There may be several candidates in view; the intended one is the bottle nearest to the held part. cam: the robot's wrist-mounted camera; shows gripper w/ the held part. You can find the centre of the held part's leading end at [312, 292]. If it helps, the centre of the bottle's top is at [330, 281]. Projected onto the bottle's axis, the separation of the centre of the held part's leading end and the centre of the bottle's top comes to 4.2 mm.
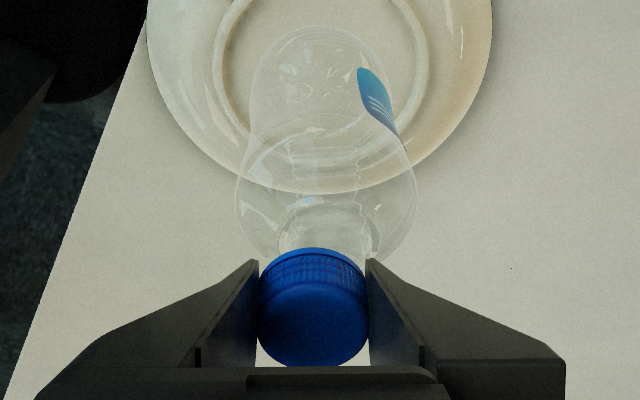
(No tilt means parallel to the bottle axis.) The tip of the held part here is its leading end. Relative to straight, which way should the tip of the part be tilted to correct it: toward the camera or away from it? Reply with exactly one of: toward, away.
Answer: toward
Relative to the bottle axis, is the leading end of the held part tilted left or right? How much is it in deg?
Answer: 0 degrees
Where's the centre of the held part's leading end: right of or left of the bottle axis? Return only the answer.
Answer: Left
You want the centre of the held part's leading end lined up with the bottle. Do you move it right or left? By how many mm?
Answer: 5.5 mm right
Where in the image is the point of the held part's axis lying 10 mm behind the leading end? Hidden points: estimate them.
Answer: [312, 315]
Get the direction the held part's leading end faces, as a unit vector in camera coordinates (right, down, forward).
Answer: [-0.03, -0.51, 0.86]
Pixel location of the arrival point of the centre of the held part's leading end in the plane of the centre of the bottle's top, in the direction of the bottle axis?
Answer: [311, 282]
